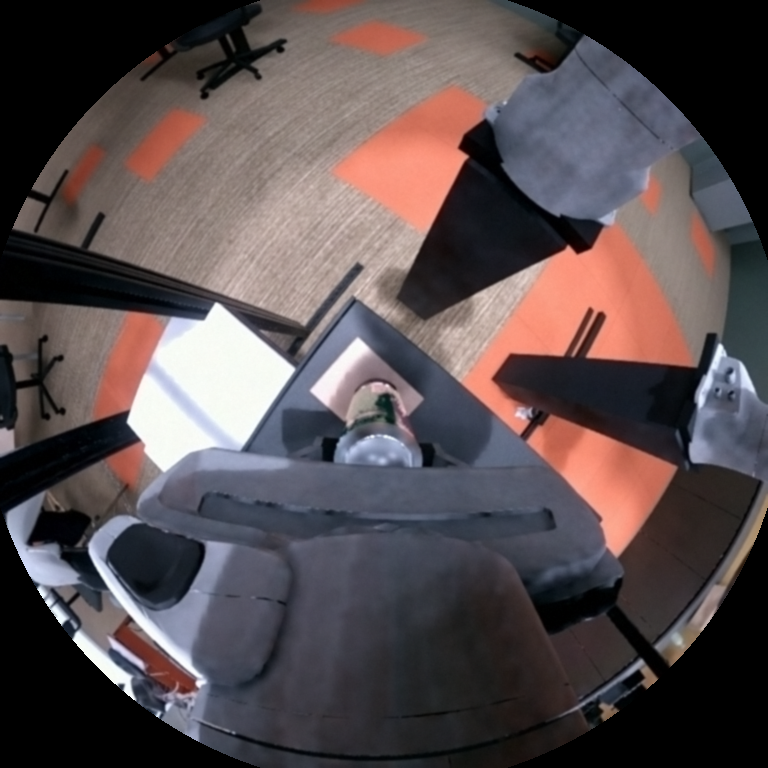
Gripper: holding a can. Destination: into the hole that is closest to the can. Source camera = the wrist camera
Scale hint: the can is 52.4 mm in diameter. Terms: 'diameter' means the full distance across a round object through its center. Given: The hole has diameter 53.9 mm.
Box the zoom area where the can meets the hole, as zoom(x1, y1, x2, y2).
zoom(320, 350, 450, 480)
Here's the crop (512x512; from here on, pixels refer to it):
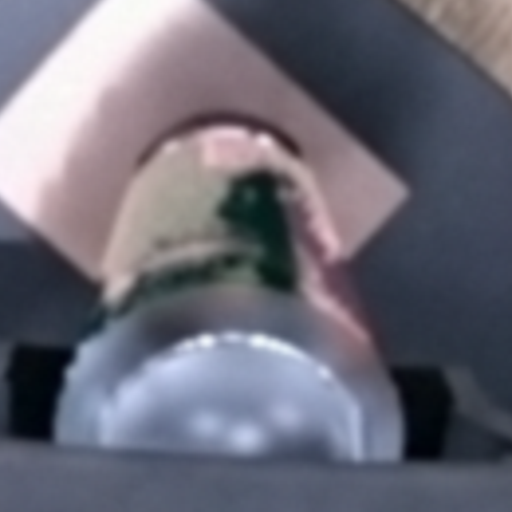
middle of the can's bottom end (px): (222, 225)
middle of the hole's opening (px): (223, 205)
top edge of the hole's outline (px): (222, 110)
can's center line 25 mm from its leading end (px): (223, 253)
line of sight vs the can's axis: 15.3°
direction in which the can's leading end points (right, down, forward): [-0.03, -0.18, 0.98]

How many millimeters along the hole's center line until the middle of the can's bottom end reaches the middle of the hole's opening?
Hard to tell from nearly end-on: roughly 15 to 47 mm. A look from the side would help.
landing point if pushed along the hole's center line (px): (221, 206)
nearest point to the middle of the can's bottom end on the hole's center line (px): (225, 224)

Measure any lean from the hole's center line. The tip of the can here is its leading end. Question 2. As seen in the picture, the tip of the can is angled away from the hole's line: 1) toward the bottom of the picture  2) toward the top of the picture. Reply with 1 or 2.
2

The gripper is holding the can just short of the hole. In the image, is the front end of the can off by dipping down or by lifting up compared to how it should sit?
up

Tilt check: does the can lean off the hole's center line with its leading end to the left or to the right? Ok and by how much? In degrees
0.6° right
